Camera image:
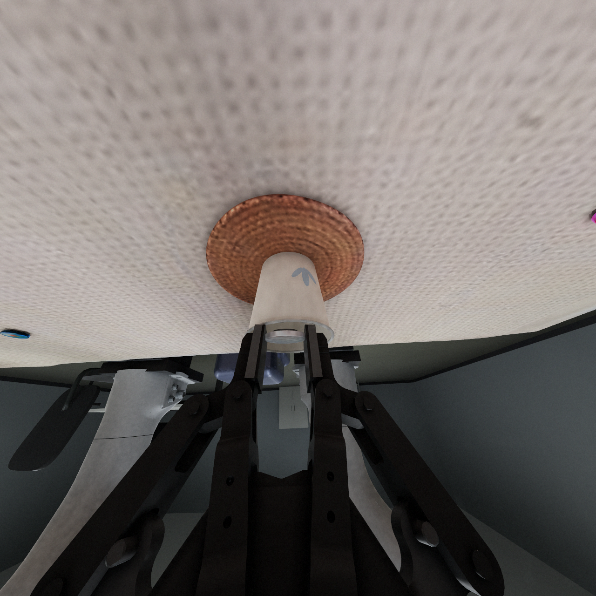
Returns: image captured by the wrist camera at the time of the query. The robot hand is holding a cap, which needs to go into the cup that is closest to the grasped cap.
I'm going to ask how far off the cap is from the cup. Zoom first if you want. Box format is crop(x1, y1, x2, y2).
crop(170, 180, 420, 430)
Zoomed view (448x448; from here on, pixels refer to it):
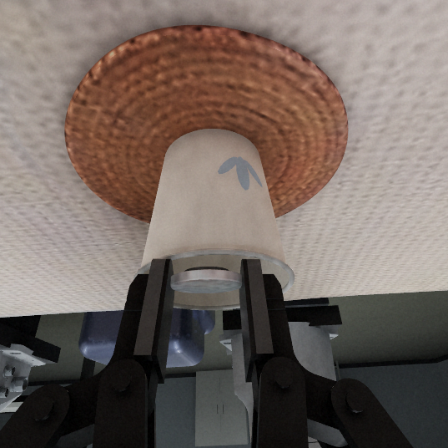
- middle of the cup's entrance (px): (214, 287)
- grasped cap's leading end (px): (206, 271)
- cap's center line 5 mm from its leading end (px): (206, 284)
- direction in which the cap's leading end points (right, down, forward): [-0.03, -0.92, 0.40]
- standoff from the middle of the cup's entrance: 2 mm
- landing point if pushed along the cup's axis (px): (206, 266)
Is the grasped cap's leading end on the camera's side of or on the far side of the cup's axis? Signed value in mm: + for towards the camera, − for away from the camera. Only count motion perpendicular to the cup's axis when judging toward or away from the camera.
25
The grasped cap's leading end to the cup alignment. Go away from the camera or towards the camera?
away
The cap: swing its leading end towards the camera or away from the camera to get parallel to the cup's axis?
away
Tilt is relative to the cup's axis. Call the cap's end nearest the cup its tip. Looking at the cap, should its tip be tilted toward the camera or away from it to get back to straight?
away
